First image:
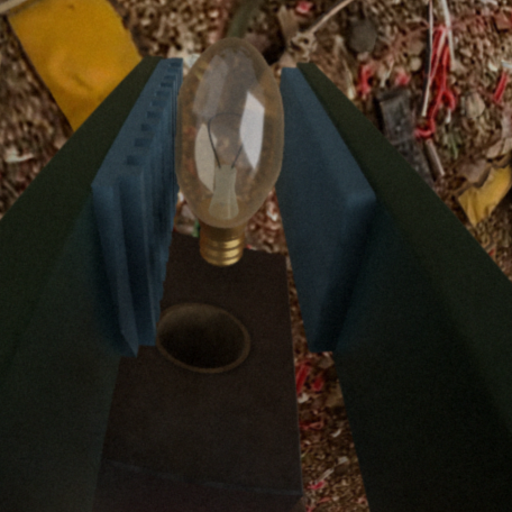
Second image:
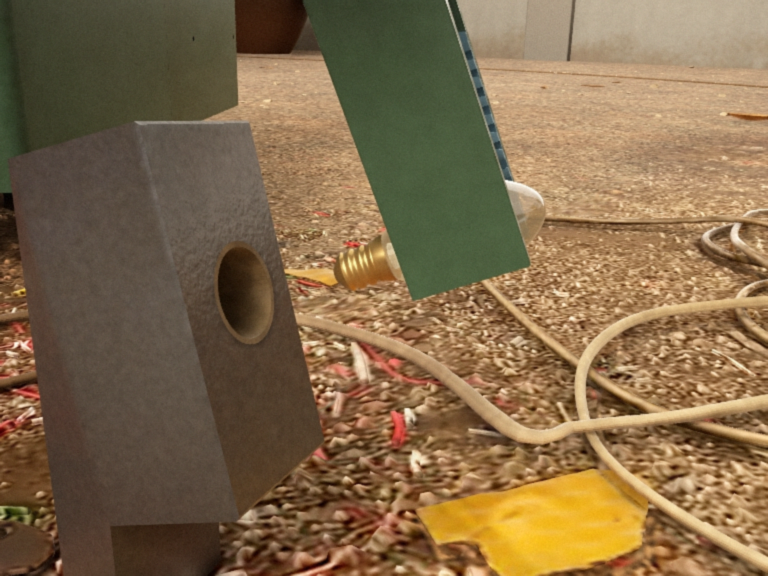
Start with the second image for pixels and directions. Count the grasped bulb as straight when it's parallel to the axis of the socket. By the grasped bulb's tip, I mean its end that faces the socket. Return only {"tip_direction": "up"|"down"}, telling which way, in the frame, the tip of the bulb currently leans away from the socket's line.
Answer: {"tip_direction": "down"}
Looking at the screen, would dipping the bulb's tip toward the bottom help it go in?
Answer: No
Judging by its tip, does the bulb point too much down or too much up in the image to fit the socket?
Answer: down
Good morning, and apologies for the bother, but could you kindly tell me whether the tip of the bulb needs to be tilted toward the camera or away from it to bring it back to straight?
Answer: Away
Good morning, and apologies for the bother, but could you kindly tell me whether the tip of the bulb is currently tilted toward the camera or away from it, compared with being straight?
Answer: Toward
